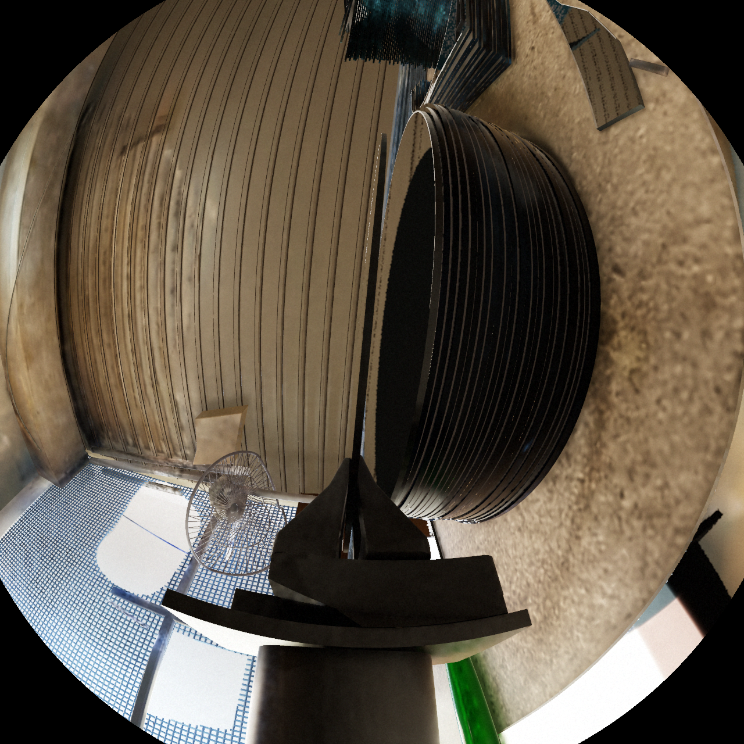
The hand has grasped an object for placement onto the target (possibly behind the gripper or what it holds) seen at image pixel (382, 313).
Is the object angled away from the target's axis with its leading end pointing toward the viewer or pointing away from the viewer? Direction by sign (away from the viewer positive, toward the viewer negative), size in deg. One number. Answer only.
-0.4

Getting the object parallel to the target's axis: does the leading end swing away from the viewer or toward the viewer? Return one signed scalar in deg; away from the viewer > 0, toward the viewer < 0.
0.4
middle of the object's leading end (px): (361, 342)
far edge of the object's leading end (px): (359, 336)
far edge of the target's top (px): (371, 318)
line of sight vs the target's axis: 85.0°
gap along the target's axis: 1.5 cm
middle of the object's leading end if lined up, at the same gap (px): (363, 311)
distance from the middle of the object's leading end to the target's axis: 2.6 cm
